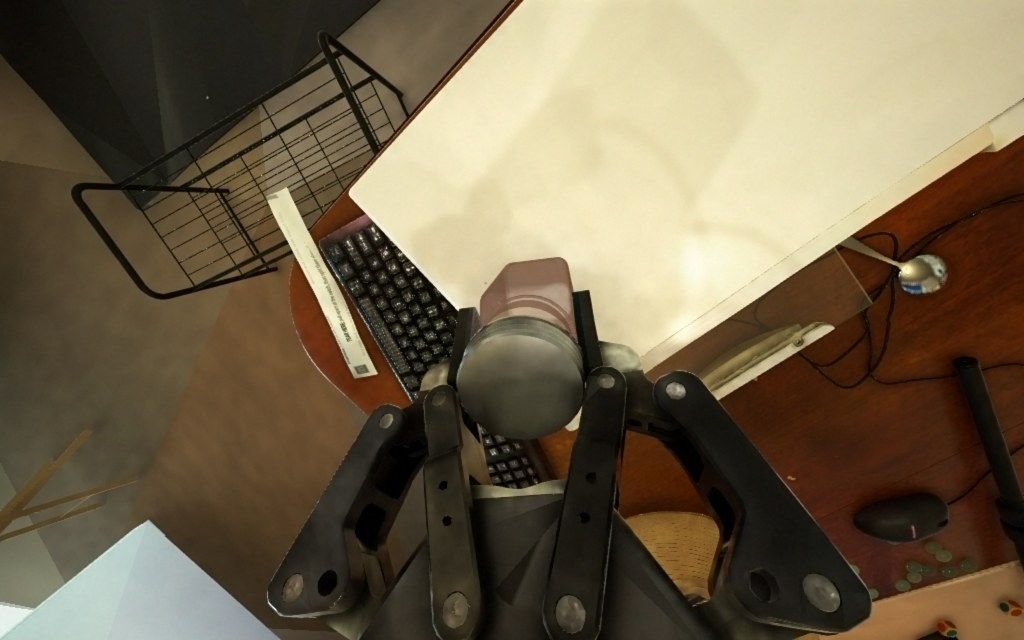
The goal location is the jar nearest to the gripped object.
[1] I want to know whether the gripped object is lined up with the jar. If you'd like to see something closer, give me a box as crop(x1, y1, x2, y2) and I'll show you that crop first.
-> crop(370, 220, 600, 450)
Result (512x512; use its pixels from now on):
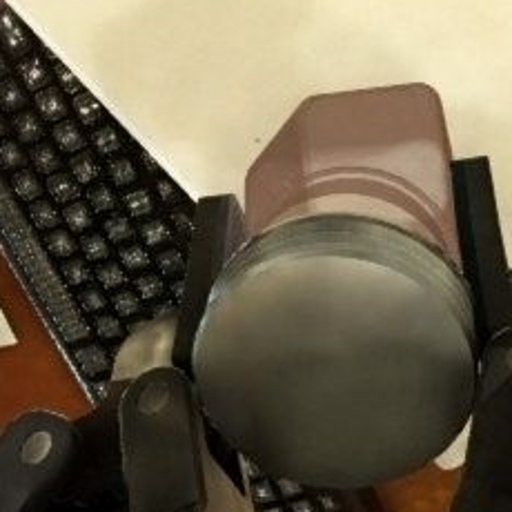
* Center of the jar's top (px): (344, 299)
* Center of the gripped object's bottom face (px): (341, 336)
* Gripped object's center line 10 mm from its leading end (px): (337, 374)
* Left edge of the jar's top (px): (236, 288)
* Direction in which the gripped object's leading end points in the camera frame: [0.10, -0.43, 0.90]
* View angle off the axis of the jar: 24°
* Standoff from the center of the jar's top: 10.6 mm
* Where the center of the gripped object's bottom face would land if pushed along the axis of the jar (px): (344, 308)
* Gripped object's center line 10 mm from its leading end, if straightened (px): (338, 367)
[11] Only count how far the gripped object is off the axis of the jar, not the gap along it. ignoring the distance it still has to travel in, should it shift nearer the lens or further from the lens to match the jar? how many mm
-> nearer the lens, 1.7 mm
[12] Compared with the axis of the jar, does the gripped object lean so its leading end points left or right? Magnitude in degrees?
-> Right, 1°
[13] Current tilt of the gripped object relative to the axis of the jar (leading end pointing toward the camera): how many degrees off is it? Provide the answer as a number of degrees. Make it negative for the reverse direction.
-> +7
